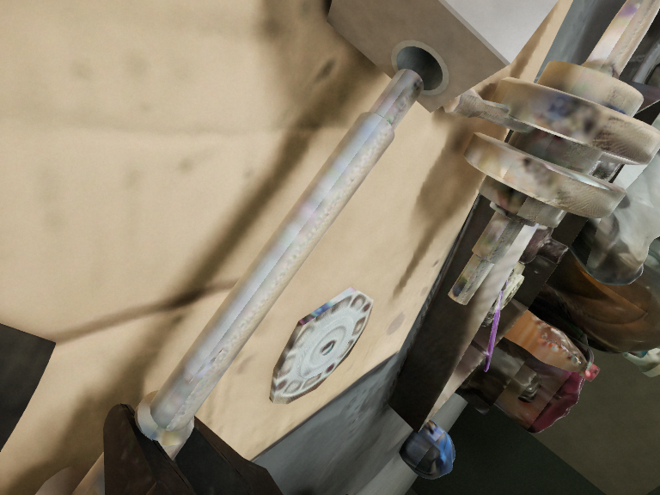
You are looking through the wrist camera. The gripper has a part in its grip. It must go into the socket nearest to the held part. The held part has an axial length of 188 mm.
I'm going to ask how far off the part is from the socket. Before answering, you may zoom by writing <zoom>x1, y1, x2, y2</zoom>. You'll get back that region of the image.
<zoom>180, 0, 450, 270</zoom>
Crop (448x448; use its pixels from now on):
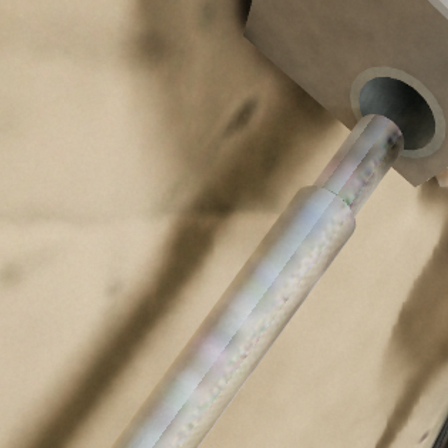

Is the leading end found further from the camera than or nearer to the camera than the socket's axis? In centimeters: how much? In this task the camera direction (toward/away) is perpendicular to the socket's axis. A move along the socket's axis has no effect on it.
0.70 cm further

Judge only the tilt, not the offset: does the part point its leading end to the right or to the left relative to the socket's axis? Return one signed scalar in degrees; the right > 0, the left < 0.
-1

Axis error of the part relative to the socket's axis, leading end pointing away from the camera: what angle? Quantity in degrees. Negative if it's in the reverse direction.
1

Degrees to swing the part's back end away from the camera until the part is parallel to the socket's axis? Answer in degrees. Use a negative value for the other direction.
1

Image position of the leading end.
(380, 136)

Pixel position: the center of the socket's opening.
(395, 116)

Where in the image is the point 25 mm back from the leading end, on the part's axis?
(296, 253)

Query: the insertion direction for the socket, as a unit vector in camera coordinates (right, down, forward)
[0.60, -0.80, 0.00]

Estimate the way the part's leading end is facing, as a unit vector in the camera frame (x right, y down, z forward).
[0.58, -0.81, 0.02]

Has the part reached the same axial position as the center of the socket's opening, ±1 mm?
yes

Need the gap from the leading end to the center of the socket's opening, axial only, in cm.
0.08

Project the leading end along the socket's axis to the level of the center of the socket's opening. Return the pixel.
(383, 133)
